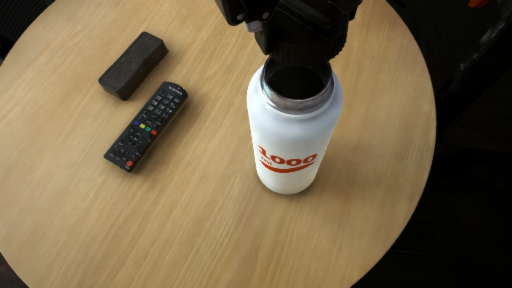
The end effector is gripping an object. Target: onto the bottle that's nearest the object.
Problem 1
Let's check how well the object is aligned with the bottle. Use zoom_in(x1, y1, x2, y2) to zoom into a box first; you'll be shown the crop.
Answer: zoom_in(220, 0, 410, 190)
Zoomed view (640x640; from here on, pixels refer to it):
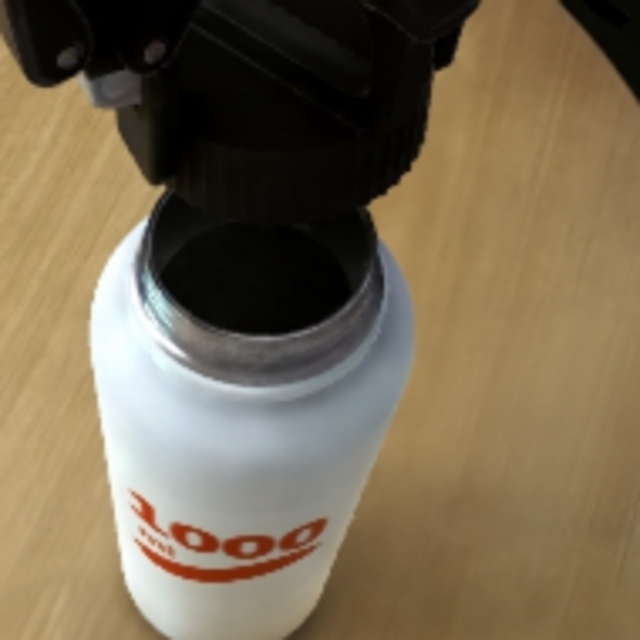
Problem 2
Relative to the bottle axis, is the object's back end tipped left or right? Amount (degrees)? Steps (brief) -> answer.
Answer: Bottom at [282, 127]
30 mm back along its center line: [283, 18]
If it were straight, that would be at [294, 31]
The difference has a component of 12.3 px left
At about 4.53 px/mm, that's 12.3 / 4.53 = 2.7 mm
Its back end leans asin(2.7 / 30) = 5° that way, so its bottom points right
So: 5° left
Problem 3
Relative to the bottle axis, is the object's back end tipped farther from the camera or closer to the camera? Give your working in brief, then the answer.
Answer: If it were straight, the object would be seen about 42° from end-on
It's seen about 50° from end-on
Its back end leans 50 - 42 = 8° farther from the camera, so its bottom points closer to the camera
So: farther
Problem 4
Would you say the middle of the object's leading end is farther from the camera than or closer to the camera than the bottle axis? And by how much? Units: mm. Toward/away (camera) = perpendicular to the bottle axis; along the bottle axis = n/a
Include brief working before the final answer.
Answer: Bottom at [282, 127], bottle at [260, 242]
Gap along the axis ≈ 10.4 mm
Pushed straight on, it lands at [278, 156]
Its miss has a component of 87.2 px farther from the camera
Scale that way ≈ 3.21 px/mm
Offset = 87.2 / 3.21 = 27.2 mm
So: 27.2 mm farther
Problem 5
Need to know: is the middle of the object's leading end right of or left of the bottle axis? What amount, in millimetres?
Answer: 2.0 mm right
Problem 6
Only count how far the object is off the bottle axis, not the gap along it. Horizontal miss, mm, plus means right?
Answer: 2.0 mm
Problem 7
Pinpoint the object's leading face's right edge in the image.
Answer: [426, 128]
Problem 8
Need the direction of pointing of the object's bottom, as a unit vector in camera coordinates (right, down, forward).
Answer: [0.12, 0.53, 0.84]
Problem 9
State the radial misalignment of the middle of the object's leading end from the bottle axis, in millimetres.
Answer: 27.2
